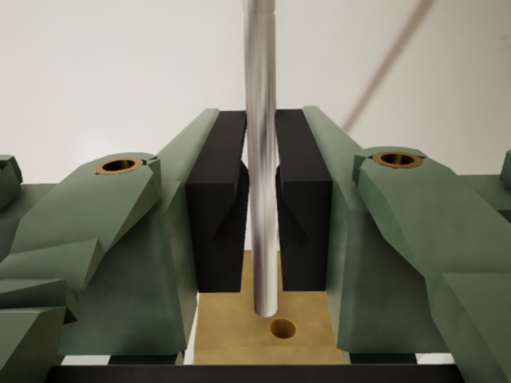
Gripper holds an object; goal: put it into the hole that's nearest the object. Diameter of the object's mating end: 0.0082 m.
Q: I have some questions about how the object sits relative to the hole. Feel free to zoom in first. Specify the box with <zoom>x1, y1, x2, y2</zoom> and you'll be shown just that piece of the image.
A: <zoom>190, 220, 330, 360</zoom>
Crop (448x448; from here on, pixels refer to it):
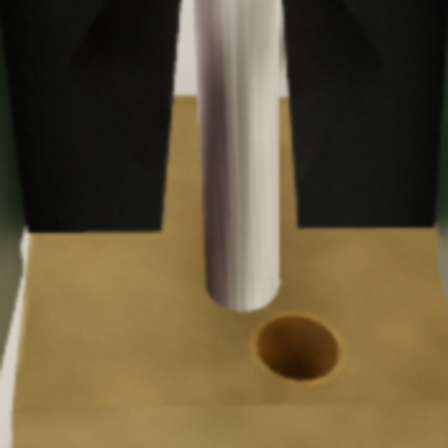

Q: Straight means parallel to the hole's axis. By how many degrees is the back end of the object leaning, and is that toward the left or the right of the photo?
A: 5°, toward the left.

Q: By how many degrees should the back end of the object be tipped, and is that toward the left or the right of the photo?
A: 5°, toward the right.

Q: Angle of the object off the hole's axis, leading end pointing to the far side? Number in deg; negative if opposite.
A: 1
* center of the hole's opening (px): x=297, y=347
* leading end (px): x=242, y=285
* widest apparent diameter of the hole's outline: 84 px
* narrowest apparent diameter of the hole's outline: 63 px
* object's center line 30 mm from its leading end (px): x=236, y=59
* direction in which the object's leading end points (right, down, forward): [0.03, 0.90, 0.44]
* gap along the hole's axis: 7.7 mm
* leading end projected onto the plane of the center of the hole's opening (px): x=237, y=337
